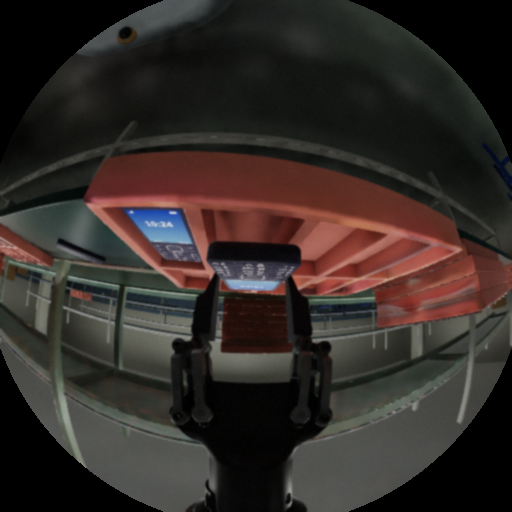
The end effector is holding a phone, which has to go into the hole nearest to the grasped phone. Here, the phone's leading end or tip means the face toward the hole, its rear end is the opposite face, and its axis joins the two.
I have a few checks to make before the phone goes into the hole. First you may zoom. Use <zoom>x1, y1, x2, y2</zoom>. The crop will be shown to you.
<zoom>110, 80, 390, 360</zoom>
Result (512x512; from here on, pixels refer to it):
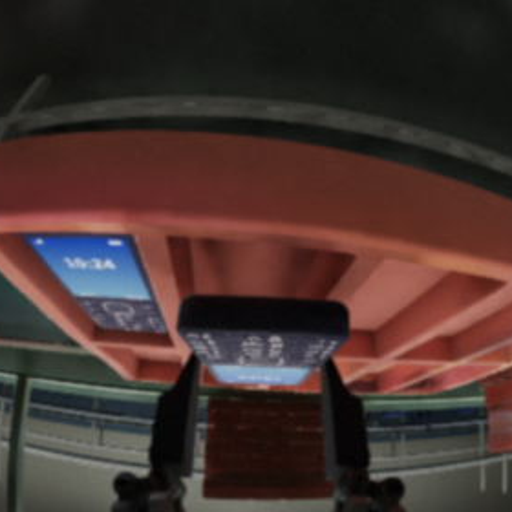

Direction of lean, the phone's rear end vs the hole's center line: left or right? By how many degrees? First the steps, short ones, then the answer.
Leading end at [261, 342]
10 mm back along its center line: [260, 362]
If it were straight, that would be at [260, 362]
The difference has a component of 0.0 px left
At about 2.07 px/mm, that's 0.0 / 2.07 = 0.0 mm
Its rear end leans asin(0.0 / 10) = 0° that way
=> 0°

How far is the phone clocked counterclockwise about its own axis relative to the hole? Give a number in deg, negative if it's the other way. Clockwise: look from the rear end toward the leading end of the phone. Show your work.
Across its leading end, its midline runs from [209, 340] to [313, 344]
Matched to the hole, that would run from [209, 338] to [311, 345]
So it's rolled about 6° counterclockwise
=> 6

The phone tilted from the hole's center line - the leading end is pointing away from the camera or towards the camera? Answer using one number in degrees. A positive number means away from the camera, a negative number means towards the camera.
-3

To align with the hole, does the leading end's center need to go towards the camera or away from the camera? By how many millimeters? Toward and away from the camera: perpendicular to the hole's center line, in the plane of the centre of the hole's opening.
Can't tell exactly from this view: probably between 6.0 mm towards and 6.0 mm away. I'd look again from closer, or from another side.
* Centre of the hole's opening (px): [245, 317]
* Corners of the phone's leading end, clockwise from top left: [184, 289], [345, 296], [297, 366], [222, 363]
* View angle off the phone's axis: 76°
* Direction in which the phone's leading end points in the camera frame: [0.03, -0.95, 0.30]
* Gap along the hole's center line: 13.7 mm
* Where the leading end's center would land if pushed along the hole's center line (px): [262, 316]
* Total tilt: 3°
